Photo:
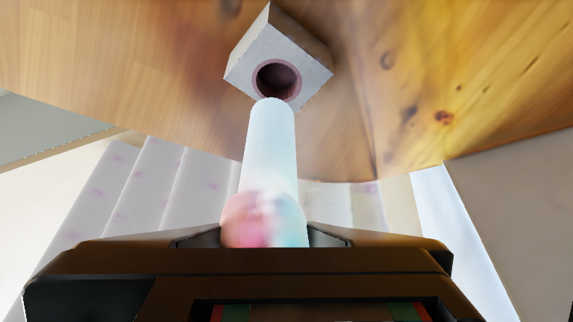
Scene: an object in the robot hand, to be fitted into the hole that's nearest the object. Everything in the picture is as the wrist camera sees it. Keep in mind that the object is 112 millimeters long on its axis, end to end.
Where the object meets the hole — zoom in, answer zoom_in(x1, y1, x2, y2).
zoom_in(170, 10, 460, 300)
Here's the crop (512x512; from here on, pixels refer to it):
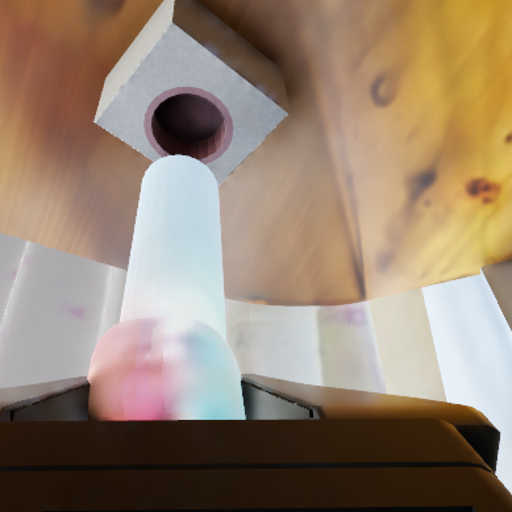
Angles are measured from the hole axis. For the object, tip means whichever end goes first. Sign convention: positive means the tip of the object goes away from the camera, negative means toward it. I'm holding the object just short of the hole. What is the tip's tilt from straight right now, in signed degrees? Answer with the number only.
6
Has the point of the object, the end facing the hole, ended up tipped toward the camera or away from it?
Away from it
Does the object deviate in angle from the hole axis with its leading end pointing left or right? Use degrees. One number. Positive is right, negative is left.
0
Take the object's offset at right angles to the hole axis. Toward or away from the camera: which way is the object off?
Away from the camera
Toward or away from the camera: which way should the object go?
Toward the camera
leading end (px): (180, 188)
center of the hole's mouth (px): (188, 128)
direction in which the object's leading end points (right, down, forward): [0.00, -0.55, 0.83]
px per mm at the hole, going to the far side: 2.6
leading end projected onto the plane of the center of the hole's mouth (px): (183, 143)
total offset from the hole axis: 6.2 mm
